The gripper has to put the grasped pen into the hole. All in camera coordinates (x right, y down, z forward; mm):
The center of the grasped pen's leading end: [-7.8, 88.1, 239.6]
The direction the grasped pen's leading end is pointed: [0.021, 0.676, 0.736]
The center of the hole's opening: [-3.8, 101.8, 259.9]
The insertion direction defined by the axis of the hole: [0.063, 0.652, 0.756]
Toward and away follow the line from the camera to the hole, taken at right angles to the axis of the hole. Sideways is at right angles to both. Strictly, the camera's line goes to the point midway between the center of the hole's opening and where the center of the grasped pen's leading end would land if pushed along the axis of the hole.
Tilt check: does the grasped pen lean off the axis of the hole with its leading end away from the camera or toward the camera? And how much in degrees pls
Toward, 1°
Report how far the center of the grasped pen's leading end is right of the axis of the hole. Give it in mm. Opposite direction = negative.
-3.0
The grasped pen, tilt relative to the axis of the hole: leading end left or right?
Left
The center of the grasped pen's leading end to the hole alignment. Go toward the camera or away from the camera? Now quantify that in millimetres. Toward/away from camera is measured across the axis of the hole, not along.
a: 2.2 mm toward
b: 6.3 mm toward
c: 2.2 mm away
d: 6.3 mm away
c
